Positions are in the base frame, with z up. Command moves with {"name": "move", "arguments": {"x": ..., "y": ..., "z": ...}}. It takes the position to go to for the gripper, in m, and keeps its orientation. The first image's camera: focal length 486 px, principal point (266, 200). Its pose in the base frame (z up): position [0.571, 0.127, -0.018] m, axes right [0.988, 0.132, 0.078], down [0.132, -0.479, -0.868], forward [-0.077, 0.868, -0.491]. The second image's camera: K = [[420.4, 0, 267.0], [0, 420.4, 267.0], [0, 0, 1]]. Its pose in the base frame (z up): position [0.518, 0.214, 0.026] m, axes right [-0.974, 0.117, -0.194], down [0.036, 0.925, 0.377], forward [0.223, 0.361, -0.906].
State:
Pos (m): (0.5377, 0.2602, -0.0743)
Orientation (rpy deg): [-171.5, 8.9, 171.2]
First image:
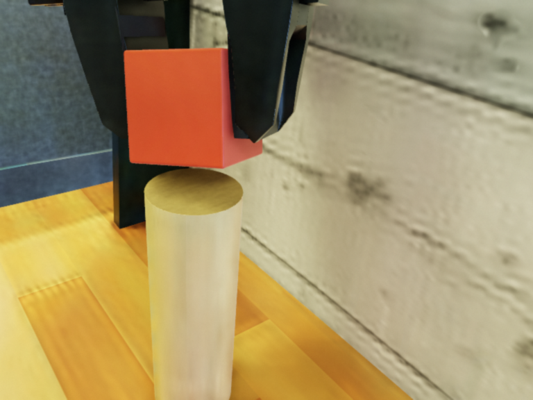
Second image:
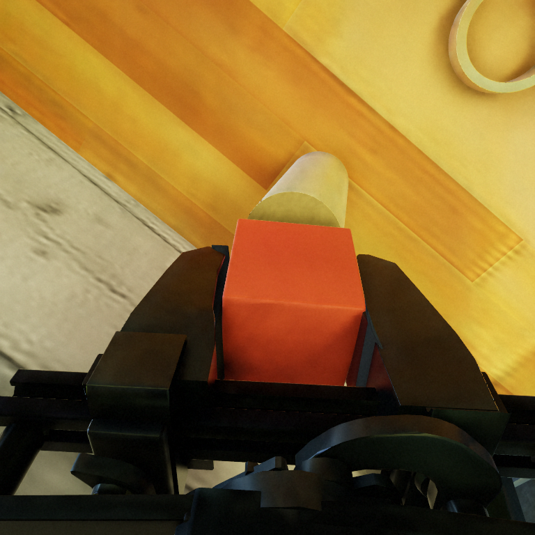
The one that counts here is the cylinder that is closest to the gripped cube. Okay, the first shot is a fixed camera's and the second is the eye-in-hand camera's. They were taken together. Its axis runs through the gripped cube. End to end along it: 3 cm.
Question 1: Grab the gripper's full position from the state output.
(0.5377, 0.2602, -0.0743)
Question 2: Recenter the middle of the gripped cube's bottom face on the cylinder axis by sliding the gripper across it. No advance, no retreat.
{"name": "move", "arguments": {"x": 0.5374, "y": 0.2552, "z": -0.0743}}
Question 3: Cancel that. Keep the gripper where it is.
{"name": "move", "arguments": {"x": 0.5377, "y": 0.2602, "z": -0.0743}}
